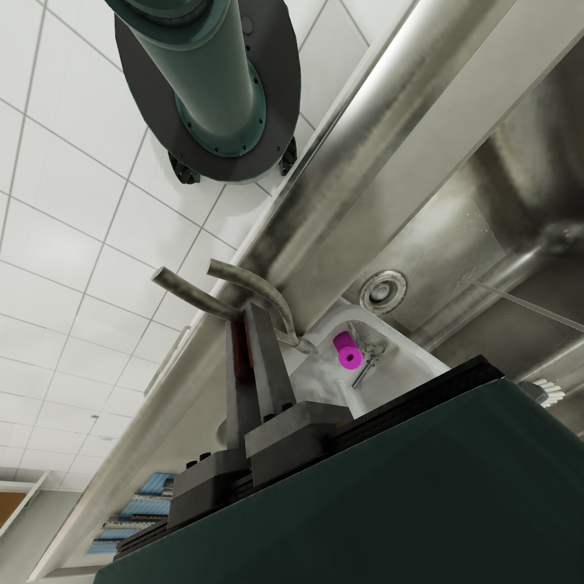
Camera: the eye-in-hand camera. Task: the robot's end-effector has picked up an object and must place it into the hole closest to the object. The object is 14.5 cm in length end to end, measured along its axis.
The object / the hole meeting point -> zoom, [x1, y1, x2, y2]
[260, 310, 360, 410]
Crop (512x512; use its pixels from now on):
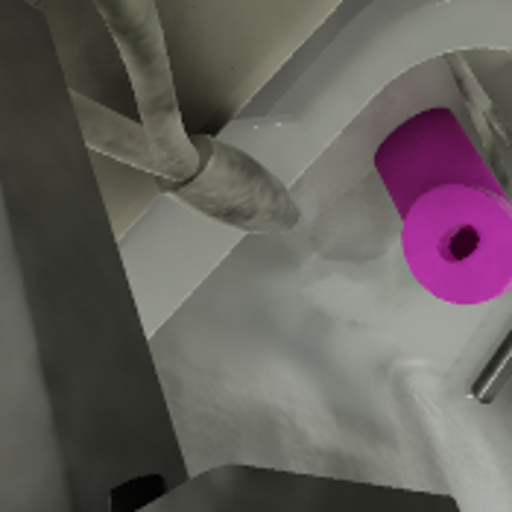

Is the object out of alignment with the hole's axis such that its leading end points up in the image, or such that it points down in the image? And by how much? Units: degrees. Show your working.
Leading end at [285, 219]
50 mm back along its center line: [126, 132]
If it were straight, that would be at [156, 216]
The difference has a component of 86.0 px up in the image
At about 6.89 px/mm, that's 86.0 / 6.89 = 12.5 mm
Its back end leans asin(12.5 / 50) = 14° that way, so its leading end points down in the image
Answer: down, 14°

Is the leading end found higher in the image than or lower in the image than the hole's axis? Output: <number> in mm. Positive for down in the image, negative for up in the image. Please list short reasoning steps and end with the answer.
Leading end at [285, 219], hole at [458, 243]
Gap along the axis ≈ 141.8 mm
Pushed straight in, it lands at [455, 222]
Its miss has a component of 20.2 px up in the image
Scale that way ≈ 3.39 px/mm
Offset = 20.2 / 3.39 = 6.0 mm
Answer: -6.0

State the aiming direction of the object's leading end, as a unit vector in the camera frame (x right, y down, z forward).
[0.58, 0.49, 0.65]

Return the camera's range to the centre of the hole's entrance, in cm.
32.5 cm

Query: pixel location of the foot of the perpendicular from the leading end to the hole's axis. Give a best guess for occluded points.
[288, 252]
